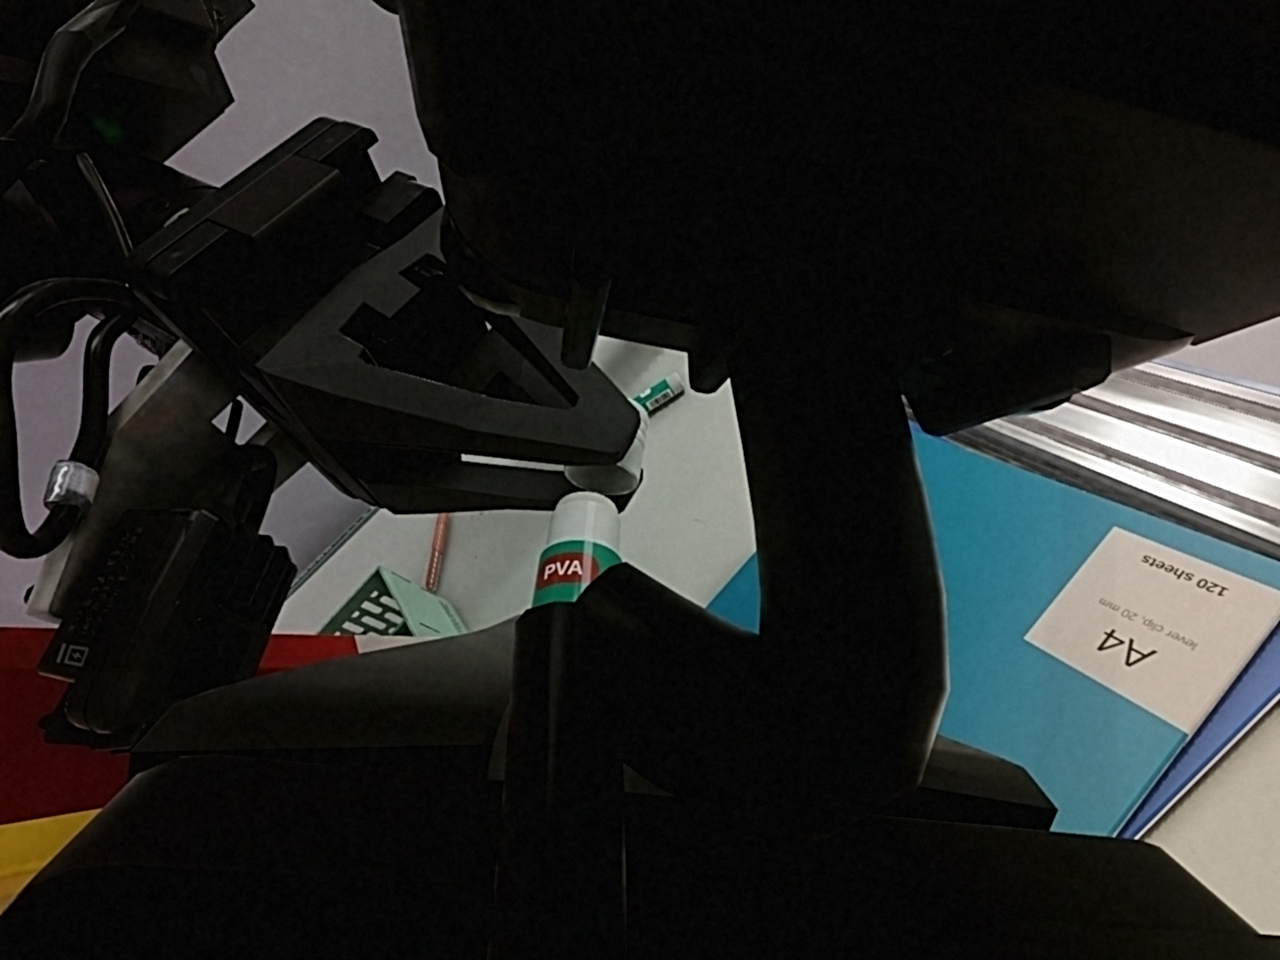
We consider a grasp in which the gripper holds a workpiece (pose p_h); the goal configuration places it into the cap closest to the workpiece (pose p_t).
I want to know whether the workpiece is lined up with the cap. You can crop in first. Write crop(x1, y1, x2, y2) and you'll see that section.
crop(500, 420, 720, 640)
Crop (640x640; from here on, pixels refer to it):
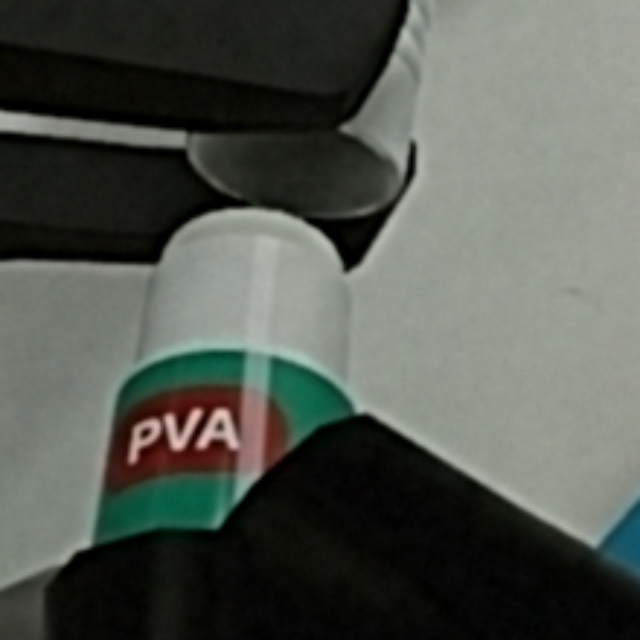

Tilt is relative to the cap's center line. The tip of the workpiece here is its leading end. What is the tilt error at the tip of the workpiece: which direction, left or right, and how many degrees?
Left, 5°

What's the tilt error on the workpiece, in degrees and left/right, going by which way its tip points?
5° left

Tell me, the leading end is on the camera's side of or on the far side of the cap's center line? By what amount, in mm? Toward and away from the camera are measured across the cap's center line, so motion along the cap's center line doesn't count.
0.5 mm to the far side

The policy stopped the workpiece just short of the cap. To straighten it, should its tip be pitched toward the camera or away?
Its tip should be pitched toward the camera.

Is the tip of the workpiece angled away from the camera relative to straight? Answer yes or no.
yes

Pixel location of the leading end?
(253, 263)

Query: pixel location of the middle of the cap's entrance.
(294, 166)

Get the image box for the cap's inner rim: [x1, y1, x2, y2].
[195, 113, 393, 214]

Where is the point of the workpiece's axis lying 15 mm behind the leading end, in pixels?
(237, 408)

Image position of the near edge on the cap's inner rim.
(304, 117)

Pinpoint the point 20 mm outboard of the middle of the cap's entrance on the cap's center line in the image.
(251, 374)

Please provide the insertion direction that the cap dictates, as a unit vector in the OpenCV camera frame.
[0.14, -0.87, 0.48]

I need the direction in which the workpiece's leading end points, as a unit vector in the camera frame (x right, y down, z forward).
[0.02, -0.74, 0.68]

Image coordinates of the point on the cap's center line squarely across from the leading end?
(273, 265)

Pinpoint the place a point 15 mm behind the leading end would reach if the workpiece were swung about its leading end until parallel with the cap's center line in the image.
(218, 427)

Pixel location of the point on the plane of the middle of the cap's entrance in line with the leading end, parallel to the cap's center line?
(274, 165)

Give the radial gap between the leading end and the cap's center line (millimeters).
1.8
